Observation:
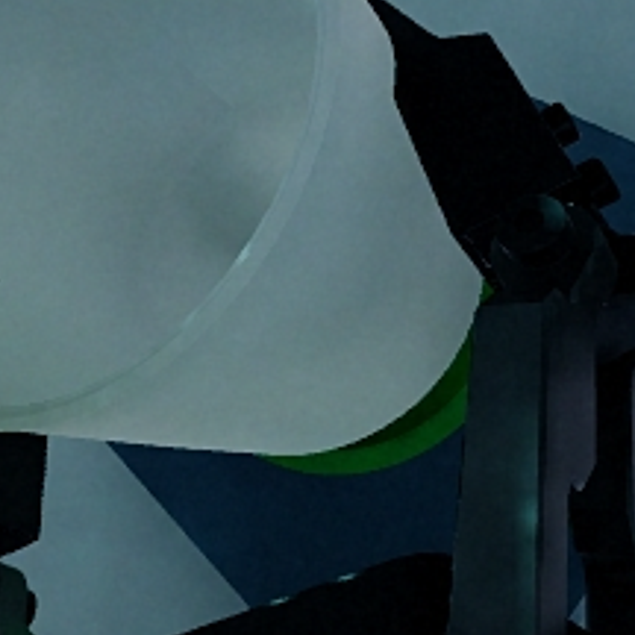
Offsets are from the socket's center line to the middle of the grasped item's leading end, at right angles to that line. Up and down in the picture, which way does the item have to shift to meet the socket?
Up

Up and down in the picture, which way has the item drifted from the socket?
Down

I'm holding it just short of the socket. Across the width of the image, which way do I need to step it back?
To the left.

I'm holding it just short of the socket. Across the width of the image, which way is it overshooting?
To the right.

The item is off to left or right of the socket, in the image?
Right

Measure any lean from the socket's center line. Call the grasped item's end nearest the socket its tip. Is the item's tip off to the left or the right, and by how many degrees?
The right, 2°

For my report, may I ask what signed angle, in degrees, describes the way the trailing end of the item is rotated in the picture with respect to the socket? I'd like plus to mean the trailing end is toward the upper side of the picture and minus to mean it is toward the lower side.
-2°

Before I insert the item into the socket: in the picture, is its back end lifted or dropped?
Dropped
